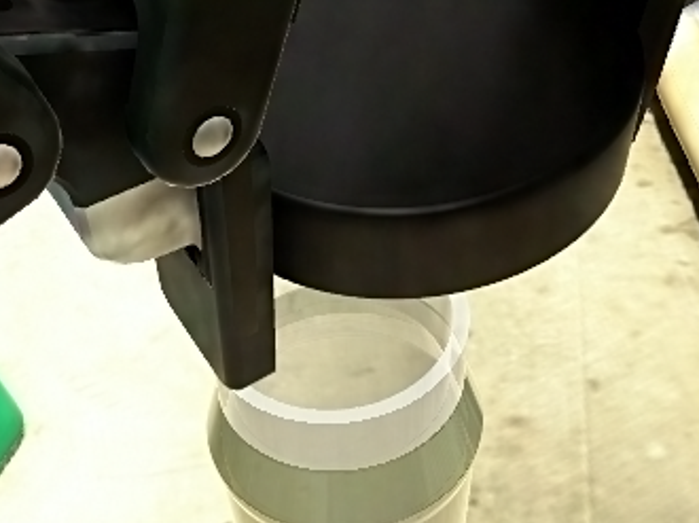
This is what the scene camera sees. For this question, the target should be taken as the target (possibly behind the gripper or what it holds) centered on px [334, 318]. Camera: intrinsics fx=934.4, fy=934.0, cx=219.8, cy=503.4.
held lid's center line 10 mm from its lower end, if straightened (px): (405, 74)
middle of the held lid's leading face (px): (404, 150)

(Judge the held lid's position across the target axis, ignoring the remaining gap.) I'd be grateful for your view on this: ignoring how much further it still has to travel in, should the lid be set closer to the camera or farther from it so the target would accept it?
farther

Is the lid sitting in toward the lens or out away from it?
in
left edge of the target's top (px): (204, 326)

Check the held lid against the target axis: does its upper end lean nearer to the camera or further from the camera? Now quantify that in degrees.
0 deg
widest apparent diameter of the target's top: 268 px
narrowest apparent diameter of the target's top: 196 px
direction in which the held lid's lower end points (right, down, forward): [0.16, 0.54, 0.83]

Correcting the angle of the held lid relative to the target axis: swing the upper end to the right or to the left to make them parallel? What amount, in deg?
0 deg
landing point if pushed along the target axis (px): (401, 336)
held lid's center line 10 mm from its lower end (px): (405, 73)
